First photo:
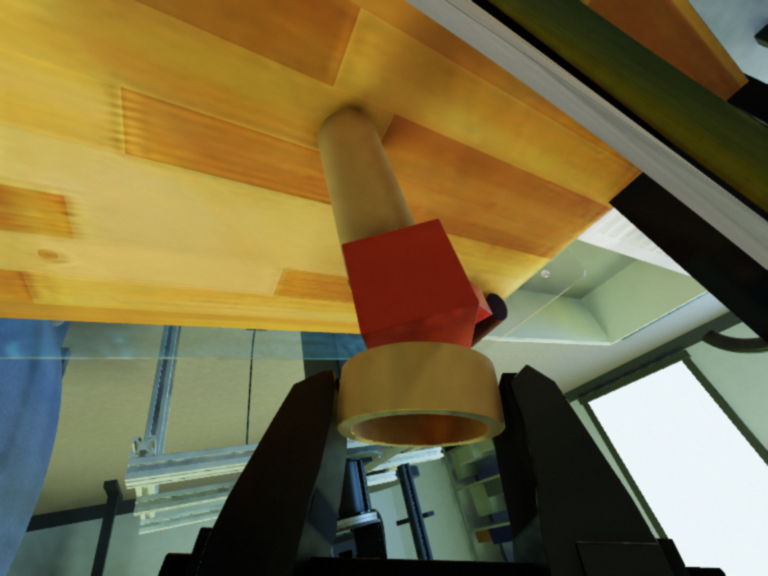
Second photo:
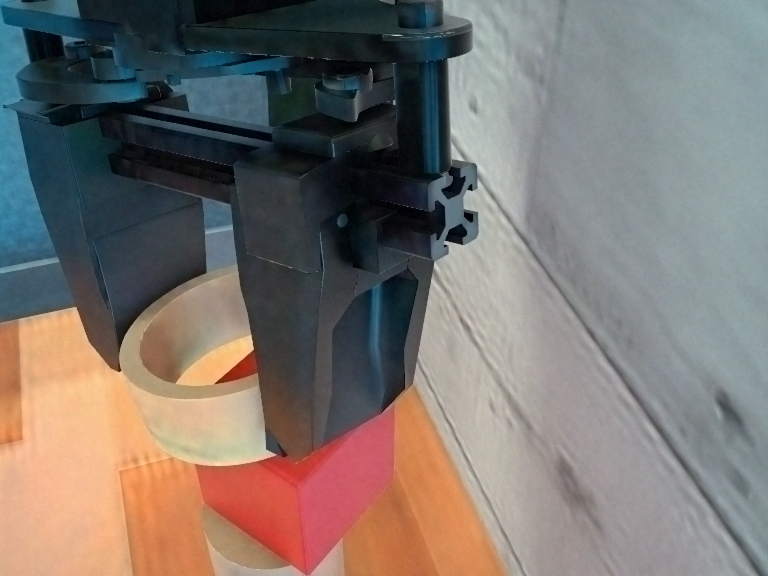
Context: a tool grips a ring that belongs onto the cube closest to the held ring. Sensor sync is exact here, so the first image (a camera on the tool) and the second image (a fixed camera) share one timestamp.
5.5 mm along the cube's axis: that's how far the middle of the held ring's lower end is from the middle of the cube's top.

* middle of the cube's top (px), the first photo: [423, 345]
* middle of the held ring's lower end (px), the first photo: [416, 374]
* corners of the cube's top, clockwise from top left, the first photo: [360, 335], [481, 301], [470, 352], [378, 378]
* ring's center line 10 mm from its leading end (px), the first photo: [418, 412]
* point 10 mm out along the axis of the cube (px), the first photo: [435, 380]
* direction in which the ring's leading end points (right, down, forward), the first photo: [0.01, -0.82, 0.58]
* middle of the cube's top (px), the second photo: [290, 397]
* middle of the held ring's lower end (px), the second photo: [254, 386]
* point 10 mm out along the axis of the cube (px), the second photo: [286, 362]
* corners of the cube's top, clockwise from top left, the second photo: [179, 410], [283, 321], [397, 385], [298, 488]
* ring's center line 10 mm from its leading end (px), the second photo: [239, 343]
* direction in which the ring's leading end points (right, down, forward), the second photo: [0.19, 0.82, 0.54]
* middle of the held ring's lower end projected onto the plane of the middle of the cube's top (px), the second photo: [257, 405]
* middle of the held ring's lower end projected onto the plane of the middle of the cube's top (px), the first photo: [411, 356]
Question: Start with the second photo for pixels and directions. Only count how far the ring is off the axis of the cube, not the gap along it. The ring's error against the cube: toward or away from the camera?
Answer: Toward
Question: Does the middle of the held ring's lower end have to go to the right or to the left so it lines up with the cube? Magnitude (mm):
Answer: 6.3 mm right
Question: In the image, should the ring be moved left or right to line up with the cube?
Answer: Right
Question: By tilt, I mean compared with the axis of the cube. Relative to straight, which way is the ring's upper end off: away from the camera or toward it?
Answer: Its upper end is off away from the camera.
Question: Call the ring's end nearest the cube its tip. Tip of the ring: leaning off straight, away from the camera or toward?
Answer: Toward
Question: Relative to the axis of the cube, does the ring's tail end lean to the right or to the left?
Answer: left
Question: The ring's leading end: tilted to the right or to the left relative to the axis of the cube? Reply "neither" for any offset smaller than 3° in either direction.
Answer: right
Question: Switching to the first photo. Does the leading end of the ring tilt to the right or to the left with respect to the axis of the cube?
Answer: right
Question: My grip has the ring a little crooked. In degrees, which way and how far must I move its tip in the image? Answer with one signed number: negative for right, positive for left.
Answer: 13.9°
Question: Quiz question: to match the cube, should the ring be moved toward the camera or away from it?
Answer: Toward it
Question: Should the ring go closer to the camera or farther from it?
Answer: Closer
